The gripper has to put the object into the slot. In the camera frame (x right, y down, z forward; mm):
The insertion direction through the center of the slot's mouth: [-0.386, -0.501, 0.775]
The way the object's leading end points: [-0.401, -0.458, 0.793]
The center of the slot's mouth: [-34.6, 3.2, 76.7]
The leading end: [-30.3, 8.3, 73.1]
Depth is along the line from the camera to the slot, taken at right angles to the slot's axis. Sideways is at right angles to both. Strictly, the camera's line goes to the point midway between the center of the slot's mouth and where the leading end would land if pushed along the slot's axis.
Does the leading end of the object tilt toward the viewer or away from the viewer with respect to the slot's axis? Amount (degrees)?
Away, 3°

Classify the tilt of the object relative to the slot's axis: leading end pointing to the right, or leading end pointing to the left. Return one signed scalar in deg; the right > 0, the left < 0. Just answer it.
-1

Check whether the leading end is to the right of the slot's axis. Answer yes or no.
Yes

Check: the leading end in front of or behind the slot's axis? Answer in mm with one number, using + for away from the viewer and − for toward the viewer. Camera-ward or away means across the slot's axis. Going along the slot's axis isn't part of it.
2.1
